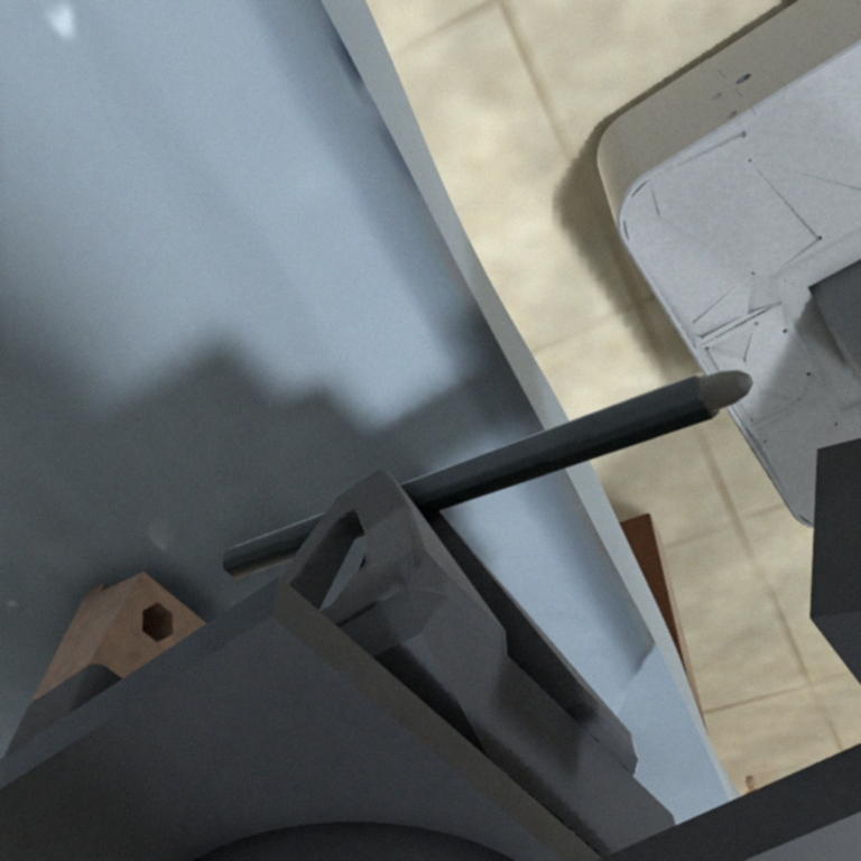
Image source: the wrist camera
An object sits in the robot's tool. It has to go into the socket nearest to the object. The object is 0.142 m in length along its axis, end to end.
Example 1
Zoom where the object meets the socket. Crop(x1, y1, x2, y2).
crop(80, 470, 350, 740)
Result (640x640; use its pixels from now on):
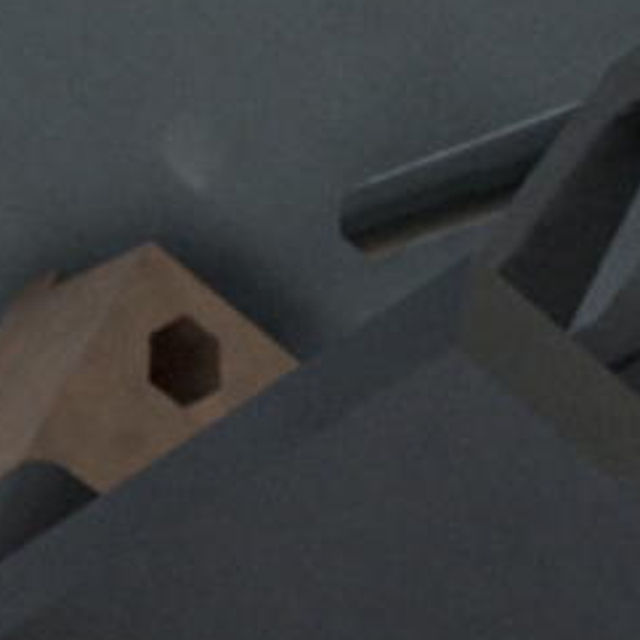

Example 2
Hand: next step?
Tilt the object's rear end 2.7° toward the top of the picture and 4.3° further from the camera, pivoting on its leading end. Move the object 6.7 mm toward the bottom of the picture and 3.2 mm nearer to the camera. Then push it straight in.

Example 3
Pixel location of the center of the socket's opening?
(185, 361)

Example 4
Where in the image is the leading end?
(366, 221)

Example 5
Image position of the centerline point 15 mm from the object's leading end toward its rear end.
(451, 190)

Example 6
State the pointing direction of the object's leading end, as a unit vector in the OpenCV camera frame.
[-0.74, 0.30, 0.61]

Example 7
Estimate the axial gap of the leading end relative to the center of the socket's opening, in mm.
33.7

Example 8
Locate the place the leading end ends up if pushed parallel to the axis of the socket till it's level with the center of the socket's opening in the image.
(185, 300)
